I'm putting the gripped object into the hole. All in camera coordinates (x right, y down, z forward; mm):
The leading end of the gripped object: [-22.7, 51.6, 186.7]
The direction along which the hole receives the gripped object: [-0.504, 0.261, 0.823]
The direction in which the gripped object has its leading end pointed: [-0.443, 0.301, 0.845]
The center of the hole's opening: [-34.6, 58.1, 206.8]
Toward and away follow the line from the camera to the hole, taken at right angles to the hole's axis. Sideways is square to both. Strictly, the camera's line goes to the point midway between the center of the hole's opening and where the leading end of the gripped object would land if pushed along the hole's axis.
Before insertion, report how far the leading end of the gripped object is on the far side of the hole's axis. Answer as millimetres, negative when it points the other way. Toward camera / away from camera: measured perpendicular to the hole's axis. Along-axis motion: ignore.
-0.4

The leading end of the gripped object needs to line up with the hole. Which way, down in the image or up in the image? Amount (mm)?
down, 0.2 mm

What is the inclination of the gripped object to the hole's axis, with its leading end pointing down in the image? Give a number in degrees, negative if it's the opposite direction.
2

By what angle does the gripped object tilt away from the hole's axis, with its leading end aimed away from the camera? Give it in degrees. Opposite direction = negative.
4
